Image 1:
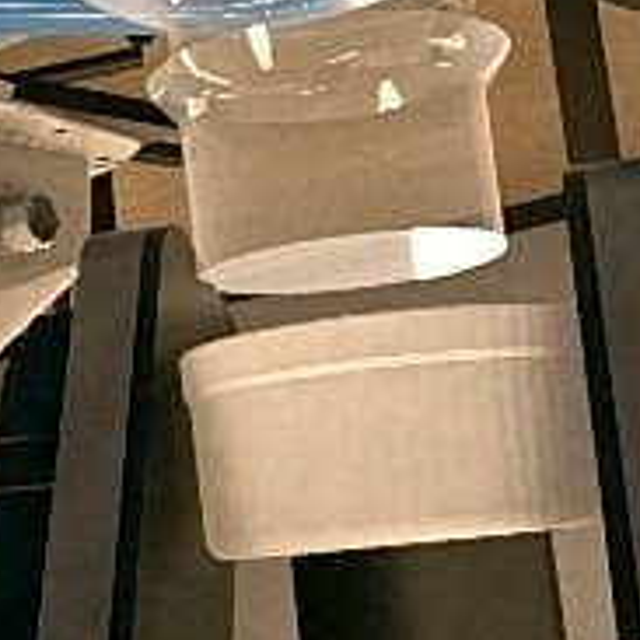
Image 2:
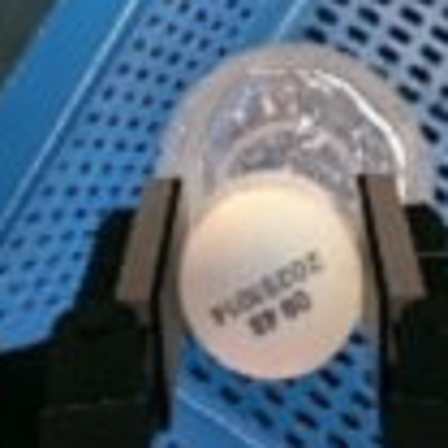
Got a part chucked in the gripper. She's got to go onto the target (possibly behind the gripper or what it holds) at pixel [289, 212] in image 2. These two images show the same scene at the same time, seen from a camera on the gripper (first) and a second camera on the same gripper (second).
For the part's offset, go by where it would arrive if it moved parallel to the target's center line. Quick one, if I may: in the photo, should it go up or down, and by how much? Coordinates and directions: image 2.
Up, 7 mm

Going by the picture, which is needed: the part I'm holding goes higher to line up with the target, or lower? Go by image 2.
higher

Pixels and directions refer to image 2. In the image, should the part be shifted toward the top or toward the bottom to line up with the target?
Toward the top

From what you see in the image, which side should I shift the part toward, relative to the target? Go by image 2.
The right

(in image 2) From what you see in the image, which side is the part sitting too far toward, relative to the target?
The left

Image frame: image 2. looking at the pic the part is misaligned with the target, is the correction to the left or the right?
to the right
